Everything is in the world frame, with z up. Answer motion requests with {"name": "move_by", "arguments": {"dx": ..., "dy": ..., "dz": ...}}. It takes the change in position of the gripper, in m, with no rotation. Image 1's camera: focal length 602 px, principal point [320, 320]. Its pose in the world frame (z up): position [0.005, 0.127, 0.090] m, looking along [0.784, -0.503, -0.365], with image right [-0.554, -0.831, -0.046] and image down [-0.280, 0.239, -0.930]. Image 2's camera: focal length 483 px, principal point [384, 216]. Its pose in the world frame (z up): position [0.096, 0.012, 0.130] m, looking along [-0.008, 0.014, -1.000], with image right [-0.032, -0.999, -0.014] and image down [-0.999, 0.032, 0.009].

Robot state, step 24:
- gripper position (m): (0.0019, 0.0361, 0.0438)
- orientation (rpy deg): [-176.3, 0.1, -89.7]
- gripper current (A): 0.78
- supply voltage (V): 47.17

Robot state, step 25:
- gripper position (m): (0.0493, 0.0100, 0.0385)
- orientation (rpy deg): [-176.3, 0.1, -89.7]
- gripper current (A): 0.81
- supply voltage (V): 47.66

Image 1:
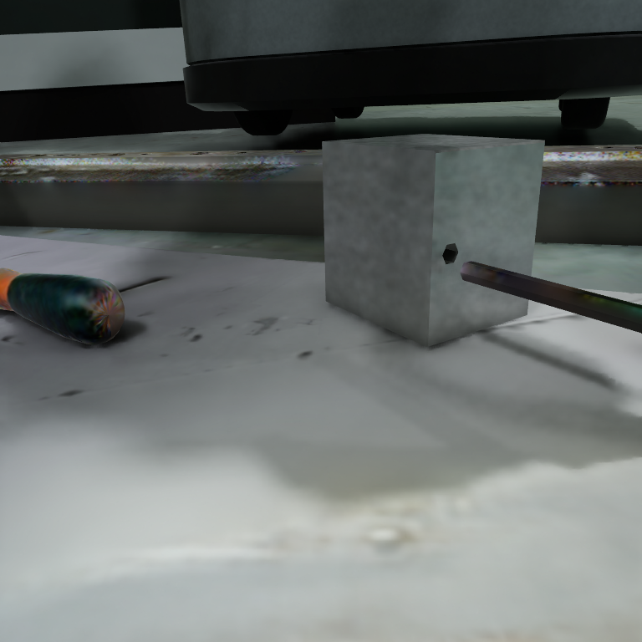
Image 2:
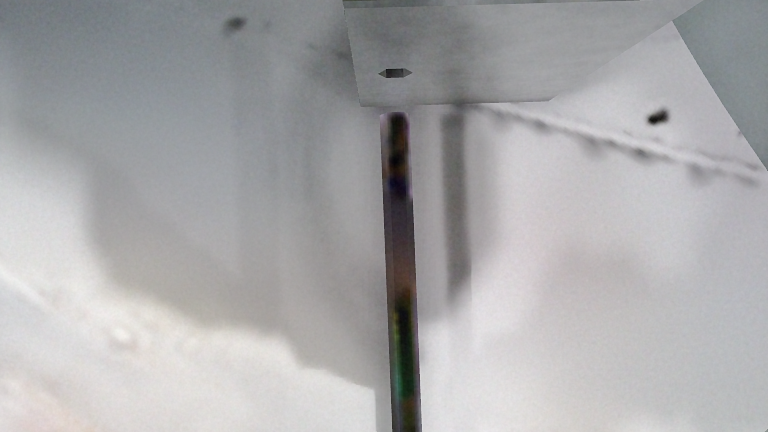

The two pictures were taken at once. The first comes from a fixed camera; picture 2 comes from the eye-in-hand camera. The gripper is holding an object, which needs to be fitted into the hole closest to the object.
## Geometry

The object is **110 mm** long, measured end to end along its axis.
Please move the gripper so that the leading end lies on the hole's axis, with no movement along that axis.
{"name": "move_by", "arguments": {"dx": 0.0000, "dy": -0.0003, "dz": 0.0032}}
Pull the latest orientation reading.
[-176.3, 0.1, -89.7]
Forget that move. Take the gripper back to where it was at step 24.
{"name": "move_by", "arguments": {"dx": -0.0474, "dy": 0.0261, "dz": 0.0053}}
